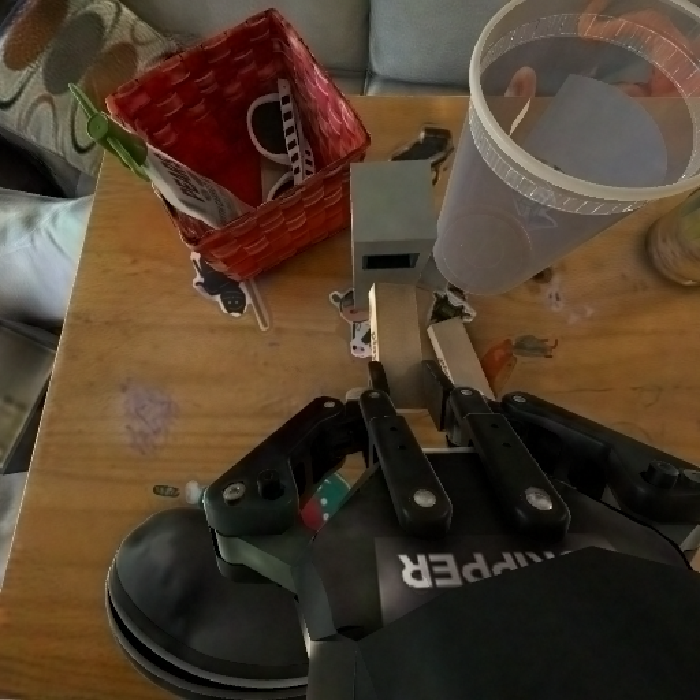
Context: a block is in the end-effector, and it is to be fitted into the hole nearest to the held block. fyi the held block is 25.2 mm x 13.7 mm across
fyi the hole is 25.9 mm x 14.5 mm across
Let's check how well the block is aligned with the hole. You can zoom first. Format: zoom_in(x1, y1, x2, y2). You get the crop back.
zoom_in(280, 190, 490, 400)
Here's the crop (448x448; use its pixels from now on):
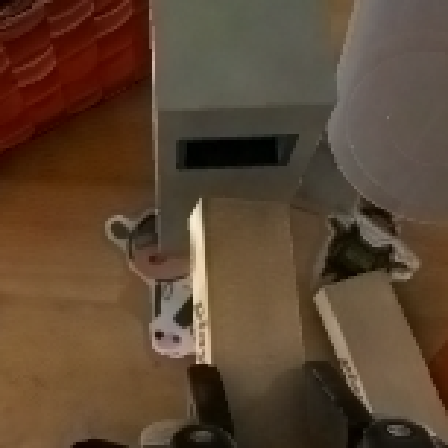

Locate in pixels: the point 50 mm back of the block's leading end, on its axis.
[250, 377]

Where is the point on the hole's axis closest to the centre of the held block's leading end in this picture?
[237, 188]

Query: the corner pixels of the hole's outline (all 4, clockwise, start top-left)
[187, 141], [288, 137], [278, 163], [185, 167]

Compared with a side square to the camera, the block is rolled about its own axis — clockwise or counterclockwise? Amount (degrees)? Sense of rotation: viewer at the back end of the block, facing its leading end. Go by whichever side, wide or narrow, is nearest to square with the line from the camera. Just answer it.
clockwise, 20°

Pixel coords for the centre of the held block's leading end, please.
[237, 211]

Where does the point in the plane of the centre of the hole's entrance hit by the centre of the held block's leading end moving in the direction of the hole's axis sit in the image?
[235, 178]

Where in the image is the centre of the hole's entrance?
[234, 152]

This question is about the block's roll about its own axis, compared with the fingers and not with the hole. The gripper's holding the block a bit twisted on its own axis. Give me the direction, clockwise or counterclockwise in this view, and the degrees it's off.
Clockwise, 10°

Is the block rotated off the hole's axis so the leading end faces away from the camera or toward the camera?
away

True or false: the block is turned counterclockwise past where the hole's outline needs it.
False

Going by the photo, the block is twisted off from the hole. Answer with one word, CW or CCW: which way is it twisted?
CW

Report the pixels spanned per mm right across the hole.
3.8

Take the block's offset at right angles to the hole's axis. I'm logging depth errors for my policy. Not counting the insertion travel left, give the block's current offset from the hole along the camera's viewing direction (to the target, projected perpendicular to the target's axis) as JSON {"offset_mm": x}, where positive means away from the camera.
{"offset_mm": 15.4}

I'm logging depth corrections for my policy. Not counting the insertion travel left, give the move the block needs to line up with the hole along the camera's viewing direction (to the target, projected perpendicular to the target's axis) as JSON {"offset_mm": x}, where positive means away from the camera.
{"offset_mm": -15.4}

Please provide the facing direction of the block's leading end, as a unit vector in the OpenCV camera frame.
[-0.02, -0.94, 0.34]
